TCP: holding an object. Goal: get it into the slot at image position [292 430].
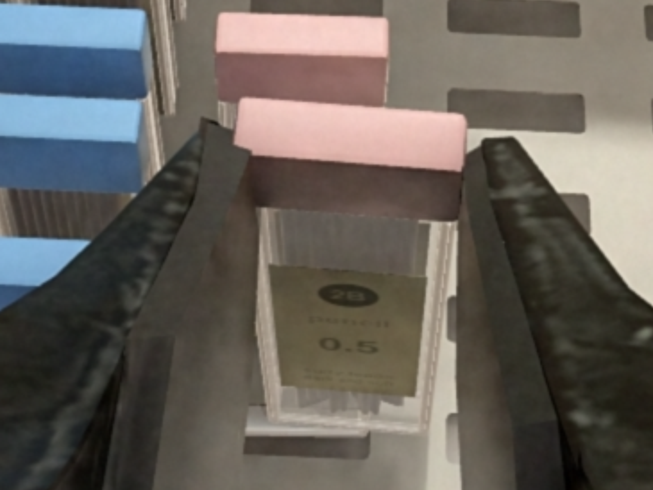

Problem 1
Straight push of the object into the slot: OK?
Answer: No. Tilt the object's back end 4.4 degrees farther from the camera, pivoting on its lower end. Twist it 2.7 degrees counterclockwise, as seen from its back end. Shift the object 6 mm left and 2 mm closer to the camera. Then slide it straight in.
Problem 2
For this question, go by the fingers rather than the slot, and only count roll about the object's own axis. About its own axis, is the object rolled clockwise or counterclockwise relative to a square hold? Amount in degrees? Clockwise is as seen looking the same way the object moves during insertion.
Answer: 3.1 degrees clockwise
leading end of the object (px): [350, 406]
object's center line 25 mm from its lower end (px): [350, 334]
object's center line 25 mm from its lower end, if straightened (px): [356, 315]
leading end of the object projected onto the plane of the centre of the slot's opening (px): [349, 416]
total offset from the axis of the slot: 7 mm
